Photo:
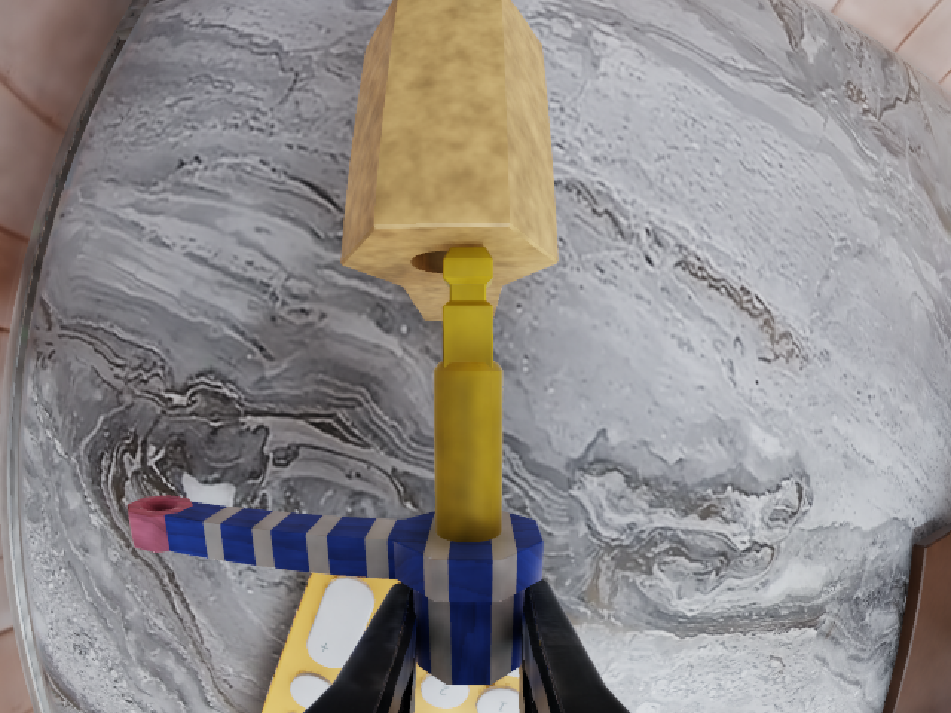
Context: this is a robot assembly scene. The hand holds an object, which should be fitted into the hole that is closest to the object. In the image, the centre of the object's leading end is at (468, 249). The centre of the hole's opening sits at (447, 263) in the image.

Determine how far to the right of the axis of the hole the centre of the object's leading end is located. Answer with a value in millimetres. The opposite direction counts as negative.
+3.8
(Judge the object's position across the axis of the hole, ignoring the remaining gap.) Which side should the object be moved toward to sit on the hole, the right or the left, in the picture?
left
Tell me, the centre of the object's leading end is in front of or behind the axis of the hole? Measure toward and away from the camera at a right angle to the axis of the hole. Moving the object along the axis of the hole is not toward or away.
In front
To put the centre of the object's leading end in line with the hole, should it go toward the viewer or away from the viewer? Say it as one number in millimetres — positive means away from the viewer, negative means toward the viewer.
+10.3
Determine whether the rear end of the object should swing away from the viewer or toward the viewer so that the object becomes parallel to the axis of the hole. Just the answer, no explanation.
Toward
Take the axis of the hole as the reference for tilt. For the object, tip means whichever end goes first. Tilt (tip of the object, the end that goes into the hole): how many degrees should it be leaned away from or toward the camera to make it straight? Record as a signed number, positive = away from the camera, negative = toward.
7°
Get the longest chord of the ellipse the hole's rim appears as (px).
75 px
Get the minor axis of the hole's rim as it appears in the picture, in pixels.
23 px
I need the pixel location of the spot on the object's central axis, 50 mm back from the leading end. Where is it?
(468, 528)
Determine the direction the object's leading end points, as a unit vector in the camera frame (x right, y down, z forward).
[0.00, -1.00, 0.00]
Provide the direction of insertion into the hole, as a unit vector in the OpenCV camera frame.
[0.00, -0.99, 0.12]
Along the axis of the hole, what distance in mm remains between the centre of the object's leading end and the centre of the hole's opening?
0.9 mm
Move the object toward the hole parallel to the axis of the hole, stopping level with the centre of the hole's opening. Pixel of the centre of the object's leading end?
(468, 245)
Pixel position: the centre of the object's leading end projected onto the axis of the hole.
(447, 267)
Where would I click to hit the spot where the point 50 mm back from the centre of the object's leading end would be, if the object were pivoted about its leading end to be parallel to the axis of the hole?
(468, 538)
